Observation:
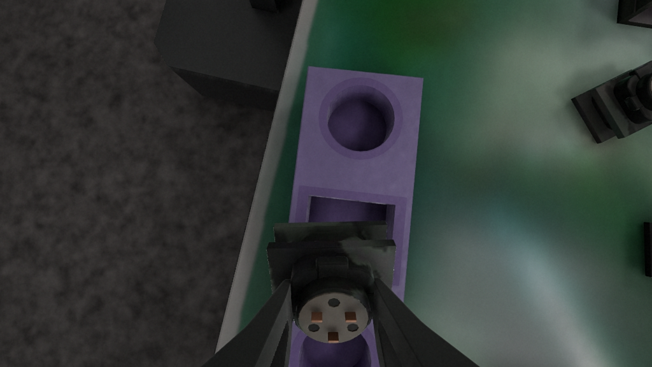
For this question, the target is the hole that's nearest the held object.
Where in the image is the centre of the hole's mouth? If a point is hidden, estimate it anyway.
(348, 234)
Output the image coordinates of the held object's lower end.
(330, 257)
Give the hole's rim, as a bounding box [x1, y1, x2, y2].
[300, 194, 395, 275]
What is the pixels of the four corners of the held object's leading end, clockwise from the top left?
(274, 222), (385, 220), (380, 287), (282, 289)
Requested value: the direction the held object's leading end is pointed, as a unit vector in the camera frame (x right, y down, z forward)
[-0.01, -0.39, 0.92]
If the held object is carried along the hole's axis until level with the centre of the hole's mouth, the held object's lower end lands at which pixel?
(330, 247)
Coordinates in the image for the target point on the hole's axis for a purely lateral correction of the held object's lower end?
(352, 241)
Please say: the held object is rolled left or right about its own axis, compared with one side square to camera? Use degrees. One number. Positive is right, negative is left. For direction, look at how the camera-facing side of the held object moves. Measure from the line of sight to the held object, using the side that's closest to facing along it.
+1
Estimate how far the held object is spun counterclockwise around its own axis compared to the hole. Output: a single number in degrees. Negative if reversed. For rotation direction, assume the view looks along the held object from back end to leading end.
+8
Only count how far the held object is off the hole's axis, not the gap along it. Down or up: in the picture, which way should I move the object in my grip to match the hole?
up
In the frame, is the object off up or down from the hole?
down
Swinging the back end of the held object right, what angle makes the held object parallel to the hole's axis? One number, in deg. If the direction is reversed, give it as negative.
-1
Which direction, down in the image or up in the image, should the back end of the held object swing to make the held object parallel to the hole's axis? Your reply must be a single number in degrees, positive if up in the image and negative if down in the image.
+27
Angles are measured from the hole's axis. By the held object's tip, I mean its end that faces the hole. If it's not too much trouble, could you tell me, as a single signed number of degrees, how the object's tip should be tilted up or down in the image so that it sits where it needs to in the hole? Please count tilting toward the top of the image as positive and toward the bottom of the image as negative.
-27°
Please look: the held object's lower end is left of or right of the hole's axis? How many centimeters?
Left, 1.1 cm
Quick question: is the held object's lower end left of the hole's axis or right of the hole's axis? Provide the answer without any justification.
Left
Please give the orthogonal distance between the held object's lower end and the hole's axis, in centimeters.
1.3 cm
